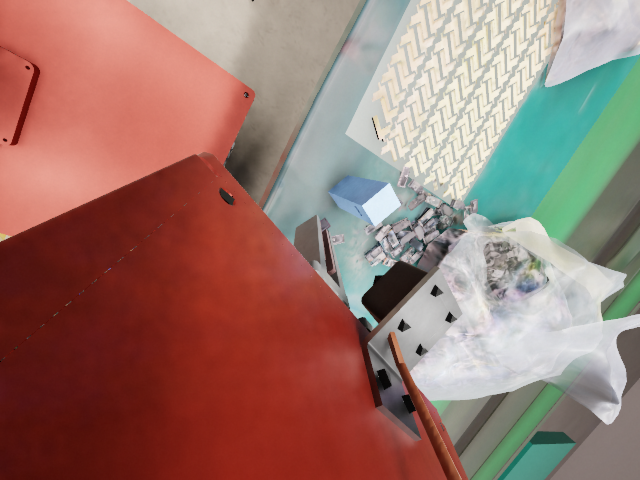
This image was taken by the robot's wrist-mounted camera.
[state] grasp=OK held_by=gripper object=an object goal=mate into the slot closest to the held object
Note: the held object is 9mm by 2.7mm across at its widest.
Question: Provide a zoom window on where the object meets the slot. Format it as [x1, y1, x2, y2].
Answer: [270, 150, 370, 250]
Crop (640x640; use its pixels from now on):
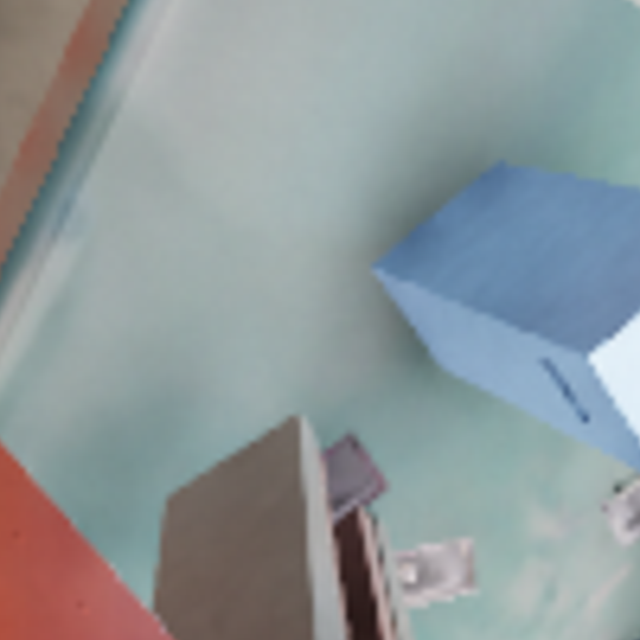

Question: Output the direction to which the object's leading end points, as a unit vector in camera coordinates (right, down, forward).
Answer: [0.78, -0.62, 0.00]

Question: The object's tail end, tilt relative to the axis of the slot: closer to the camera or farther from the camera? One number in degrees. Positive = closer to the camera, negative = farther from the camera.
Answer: -1

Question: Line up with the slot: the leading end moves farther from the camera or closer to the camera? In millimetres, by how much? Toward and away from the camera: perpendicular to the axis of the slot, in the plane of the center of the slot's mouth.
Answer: Can't tell exactly from this view: somewhere between 12.0 mm closer and 2.0 mm farther. A closer look or another angle would help.

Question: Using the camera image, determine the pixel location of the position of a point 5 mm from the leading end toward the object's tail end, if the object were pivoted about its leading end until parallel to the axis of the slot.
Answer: [340, 484]

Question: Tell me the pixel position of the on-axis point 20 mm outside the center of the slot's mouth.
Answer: [441, 491]

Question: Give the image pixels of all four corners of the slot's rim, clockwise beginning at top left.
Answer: [538, 355], [551, 361], [591, 423], [577, 416]

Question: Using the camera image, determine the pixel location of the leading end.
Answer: [371, 459]

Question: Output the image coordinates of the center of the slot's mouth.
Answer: [565, 389]

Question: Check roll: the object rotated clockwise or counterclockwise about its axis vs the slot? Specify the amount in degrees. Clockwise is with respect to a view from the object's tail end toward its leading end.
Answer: Can't tell exactly from this view: somewhere between 49 degrees clockwise and 7 degrees clockwise. A closer look or another angle would help.

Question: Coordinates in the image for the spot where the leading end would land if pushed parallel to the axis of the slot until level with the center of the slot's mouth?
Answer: [518, 337]

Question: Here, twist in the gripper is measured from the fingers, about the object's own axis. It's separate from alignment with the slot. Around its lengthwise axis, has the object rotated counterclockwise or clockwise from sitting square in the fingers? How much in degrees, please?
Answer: Hard to tell from this view: probably between 27 degrees clockwise and 14 degrees counterclockwise. I'd look again from closer, or from another side.

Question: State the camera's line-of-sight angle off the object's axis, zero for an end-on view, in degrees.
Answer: 85 degrees
